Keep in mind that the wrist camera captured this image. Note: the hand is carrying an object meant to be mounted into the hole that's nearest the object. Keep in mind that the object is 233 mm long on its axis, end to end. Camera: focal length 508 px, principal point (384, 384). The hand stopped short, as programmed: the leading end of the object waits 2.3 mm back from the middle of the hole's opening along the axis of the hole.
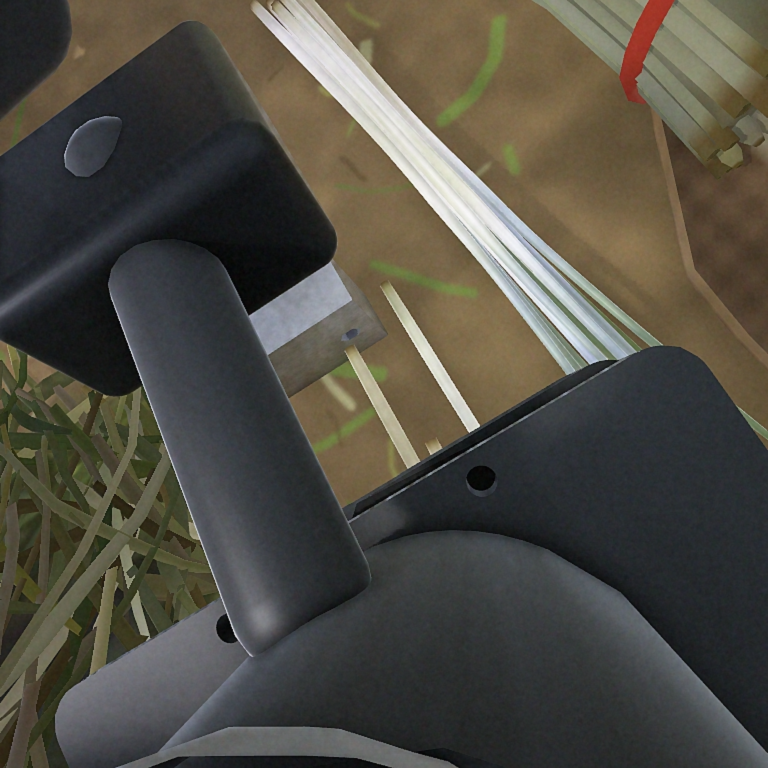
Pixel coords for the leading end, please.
(349, 347)
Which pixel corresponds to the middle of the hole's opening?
(350, 334)
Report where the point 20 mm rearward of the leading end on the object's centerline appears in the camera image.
(376, 395)
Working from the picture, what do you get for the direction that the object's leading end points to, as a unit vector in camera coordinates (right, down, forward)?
[-0.49, -0.84, 0.24]
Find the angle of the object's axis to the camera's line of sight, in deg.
71
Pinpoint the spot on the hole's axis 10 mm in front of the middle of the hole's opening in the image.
(364, 358)
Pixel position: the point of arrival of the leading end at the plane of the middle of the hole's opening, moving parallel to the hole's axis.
(346, 342)
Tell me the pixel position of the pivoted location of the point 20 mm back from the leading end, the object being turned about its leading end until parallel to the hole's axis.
(376, 395)
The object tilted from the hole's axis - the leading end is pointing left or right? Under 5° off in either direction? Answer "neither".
neither
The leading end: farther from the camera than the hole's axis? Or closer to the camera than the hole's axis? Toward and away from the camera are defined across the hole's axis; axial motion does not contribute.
farther
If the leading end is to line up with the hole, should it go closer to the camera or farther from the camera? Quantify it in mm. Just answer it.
4.4 mm closer
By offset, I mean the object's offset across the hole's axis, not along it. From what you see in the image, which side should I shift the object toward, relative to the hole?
The right
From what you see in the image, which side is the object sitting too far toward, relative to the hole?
The left
